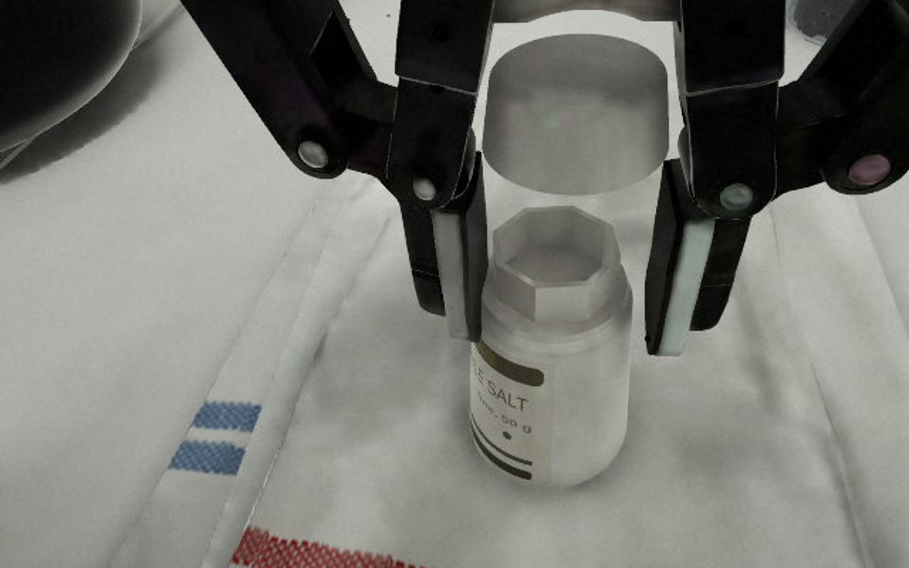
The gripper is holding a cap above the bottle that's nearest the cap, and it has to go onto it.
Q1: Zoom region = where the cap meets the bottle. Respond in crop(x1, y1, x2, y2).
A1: crop(330, 0, 730, 400)
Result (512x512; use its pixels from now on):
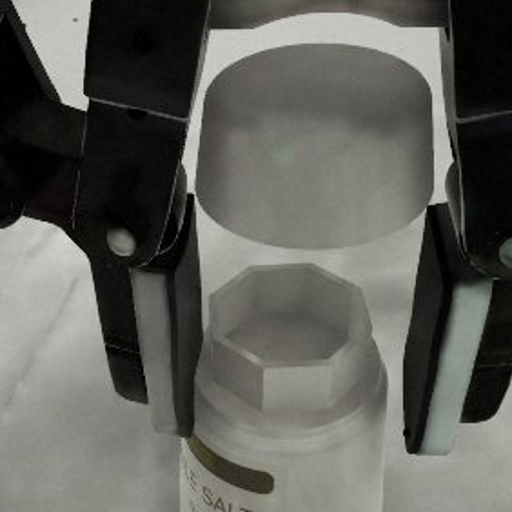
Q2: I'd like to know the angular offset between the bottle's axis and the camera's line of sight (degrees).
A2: 49°
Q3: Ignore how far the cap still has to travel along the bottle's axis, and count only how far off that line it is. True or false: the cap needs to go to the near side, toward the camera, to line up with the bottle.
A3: False
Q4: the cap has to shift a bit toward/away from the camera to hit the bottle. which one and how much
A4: away, 5.3 mm
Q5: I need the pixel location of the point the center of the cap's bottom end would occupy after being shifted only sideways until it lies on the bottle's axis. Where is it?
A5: [297, 157]
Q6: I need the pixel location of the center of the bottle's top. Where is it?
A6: [288, 312]
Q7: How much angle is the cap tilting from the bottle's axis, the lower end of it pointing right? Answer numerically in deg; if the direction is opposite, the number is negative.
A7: 1
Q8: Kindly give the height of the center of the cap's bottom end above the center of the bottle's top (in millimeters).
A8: 29.4 mm
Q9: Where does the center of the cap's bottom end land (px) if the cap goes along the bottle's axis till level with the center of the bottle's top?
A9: [300, 334]
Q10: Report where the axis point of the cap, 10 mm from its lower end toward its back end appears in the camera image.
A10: [316, 111]
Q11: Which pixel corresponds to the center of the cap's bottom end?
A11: [312, 178]
